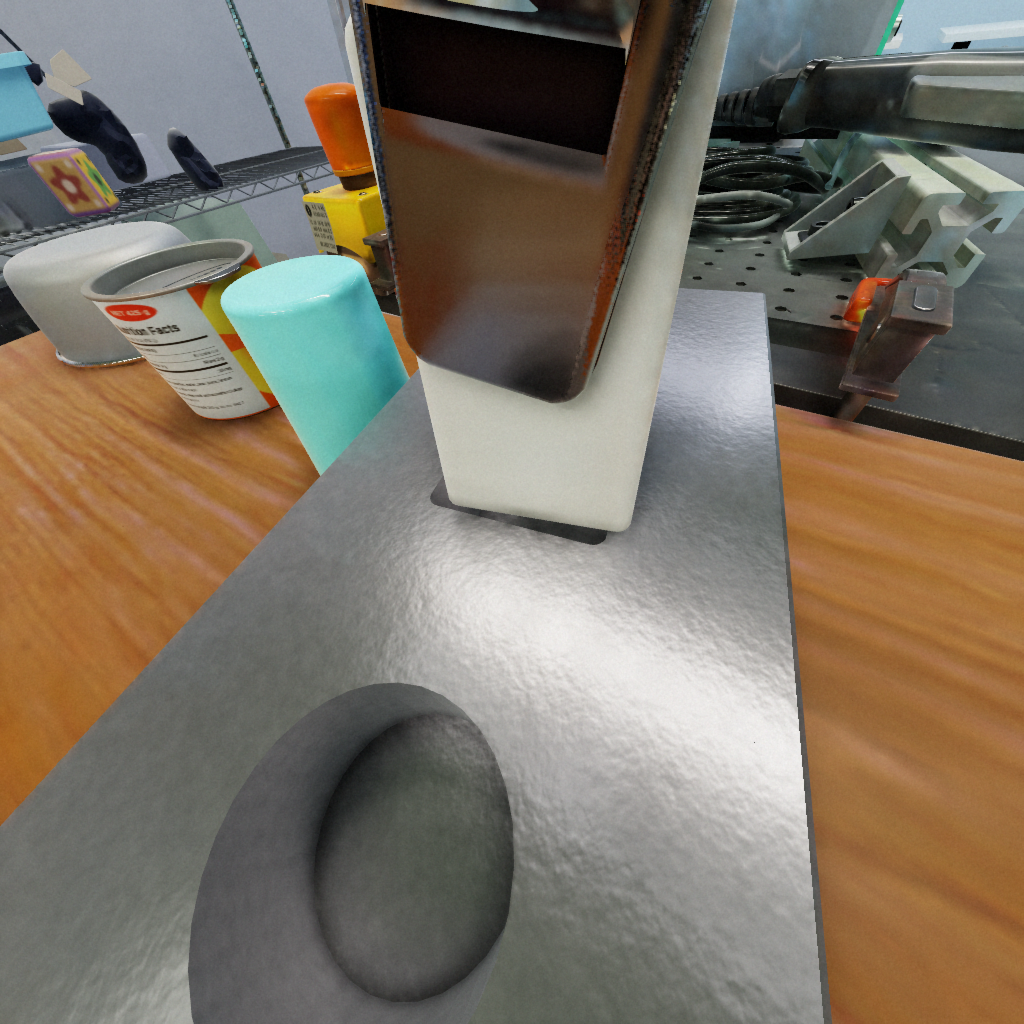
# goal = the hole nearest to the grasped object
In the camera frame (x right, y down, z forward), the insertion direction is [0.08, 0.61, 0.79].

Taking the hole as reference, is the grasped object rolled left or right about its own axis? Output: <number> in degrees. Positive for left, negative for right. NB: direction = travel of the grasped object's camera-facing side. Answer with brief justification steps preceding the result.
Across its leading end, its midline runs from (474, 445) to (635, 466)
Matched to the hole, that would run from (476, 440) to (634, 472)
So it's rolled about 5° right
Answer: -5
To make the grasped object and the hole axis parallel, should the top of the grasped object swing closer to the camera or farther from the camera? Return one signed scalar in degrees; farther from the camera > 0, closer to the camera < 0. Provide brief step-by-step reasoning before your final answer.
Leading end at (550, 455)
10 mm back along its center line: (550, 418)
If it were straight, that would be at (551, 417)
The difference has a component of 0.8 px closer to the camera
At about 3.28 px/mm, that's 0.8 / 3.28 = 0.2 mm
Its top leans asin(0.2 / 10) = 1° that way, so its leading end points farther from the camera
Answer: 1
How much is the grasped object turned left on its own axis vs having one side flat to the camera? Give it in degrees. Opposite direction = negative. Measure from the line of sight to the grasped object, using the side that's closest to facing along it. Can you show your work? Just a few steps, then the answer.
Across its leading end, its midline runs from (474, 445) to (635, 466)
Square to the camera, that would run from (470, 456) to (634, 454)
So it's rolled about 11° left
Answer: 11
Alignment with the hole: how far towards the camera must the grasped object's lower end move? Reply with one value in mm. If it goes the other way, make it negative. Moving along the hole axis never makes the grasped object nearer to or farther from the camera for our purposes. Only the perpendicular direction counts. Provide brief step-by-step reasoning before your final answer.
Leading end at (550, 455), hole at (537, 459)
Gap along the axis ≈ 2.7 mm
Pushed straight in, it lands at (550, 464)
Its miss has a component of 5.5 px closer to the camera
Scale that way ≈ 3.18 px/mm
Offset = 5.5 / 3.18 = 1.7 mm
Answer: -1.7
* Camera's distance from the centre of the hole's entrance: 8.2 cm
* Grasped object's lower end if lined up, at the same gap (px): (537, 450)
